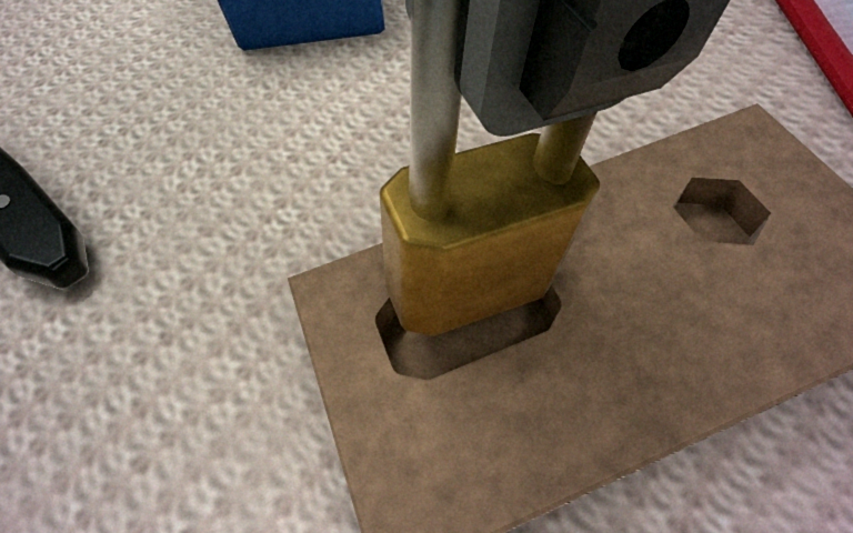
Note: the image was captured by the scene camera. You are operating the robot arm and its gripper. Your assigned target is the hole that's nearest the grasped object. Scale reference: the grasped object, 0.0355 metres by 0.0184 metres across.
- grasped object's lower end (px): [470, 282]
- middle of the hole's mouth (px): [467, 311]
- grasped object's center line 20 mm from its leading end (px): [482, 227]
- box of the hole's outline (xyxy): [376, 252, 560, 378]
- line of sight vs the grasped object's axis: 31°
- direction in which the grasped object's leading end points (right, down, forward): [-0.03, 0.53, 0.85]
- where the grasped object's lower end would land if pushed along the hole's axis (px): [470, 288]
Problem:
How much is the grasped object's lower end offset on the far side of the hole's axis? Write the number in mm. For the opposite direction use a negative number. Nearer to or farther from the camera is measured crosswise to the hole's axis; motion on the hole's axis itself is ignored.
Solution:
5.6
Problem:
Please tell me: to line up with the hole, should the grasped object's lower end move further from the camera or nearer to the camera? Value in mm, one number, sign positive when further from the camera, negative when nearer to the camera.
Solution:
-5.6
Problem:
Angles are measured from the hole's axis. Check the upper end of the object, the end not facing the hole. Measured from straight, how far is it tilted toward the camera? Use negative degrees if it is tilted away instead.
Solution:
-2°
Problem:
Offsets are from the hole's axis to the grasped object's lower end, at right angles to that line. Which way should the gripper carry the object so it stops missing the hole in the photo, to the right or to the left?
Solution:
It should carry it to the left.
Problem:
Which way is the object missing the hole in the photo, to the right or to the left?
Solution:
It's missing it to the right.
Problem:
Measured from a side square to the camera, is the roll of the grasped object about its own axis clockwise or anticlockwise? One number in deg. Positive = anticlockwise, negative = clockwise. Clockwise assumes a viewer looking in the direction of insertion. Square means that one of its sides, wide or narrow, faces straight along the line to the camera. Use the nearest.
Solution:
35
